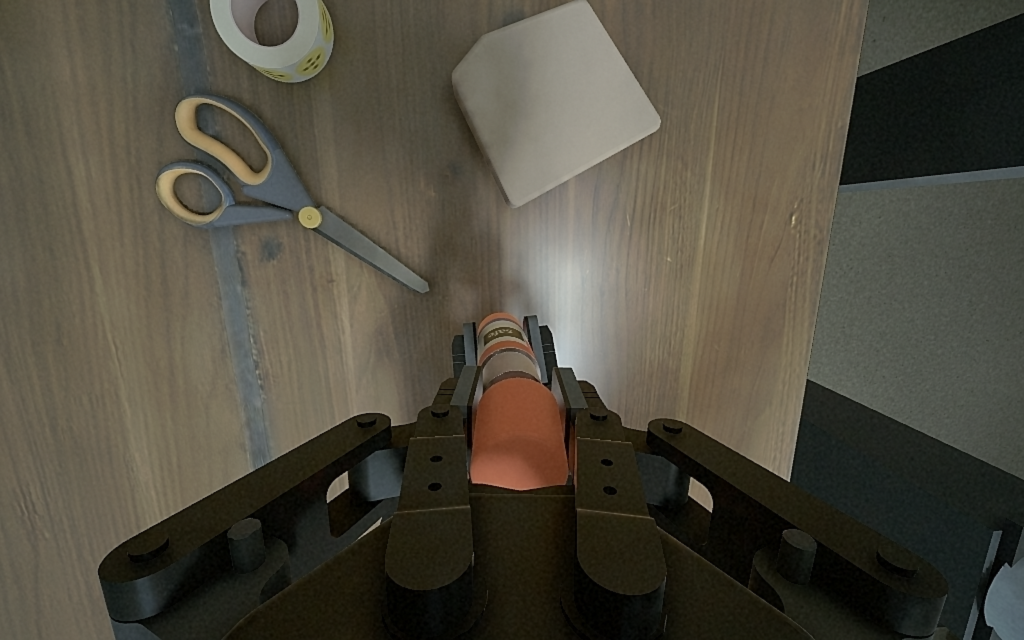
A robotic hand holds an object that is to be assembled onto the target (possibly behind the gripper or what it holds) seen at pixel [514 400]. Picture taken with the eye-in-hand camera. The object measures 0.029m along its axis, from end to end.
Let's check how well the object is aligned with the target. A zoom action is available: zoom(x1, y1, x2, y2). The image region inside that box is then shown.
zoom(430, 330, 630, 530)
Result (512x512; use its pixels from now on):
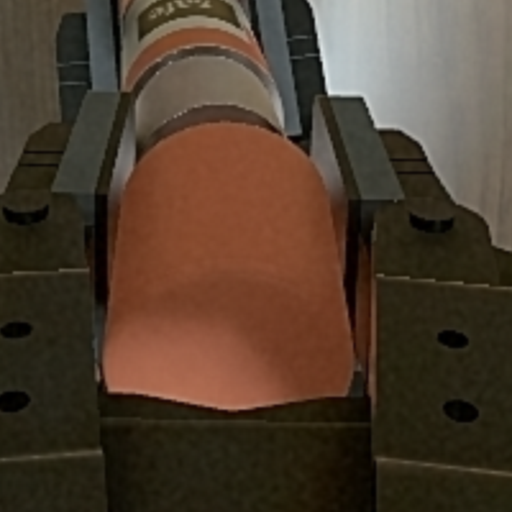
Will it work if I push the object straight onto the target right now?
Not yet. Tilt the object's back end 6 degrees right and 8 degrees closer to the camera, pivoting on its leading end. Shift the object 3.1 mm farther from the camera. Then slide it straight on.
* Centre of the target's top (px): (216, 181)
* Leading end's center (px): (225, 213)
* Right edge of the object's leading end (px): (328, 197)
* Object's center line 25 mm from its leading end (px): (227, 347)
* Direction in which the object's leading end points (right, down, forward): [0.00, -0.37, 0.93]
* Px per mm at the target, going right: 6.9
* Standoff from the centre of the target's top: 17.2 mm
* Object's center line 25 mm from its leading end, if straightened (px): (247, 315)
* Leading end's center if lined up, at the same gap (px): (227, 235)
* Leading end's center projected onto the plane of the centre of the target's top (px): (213, 161)
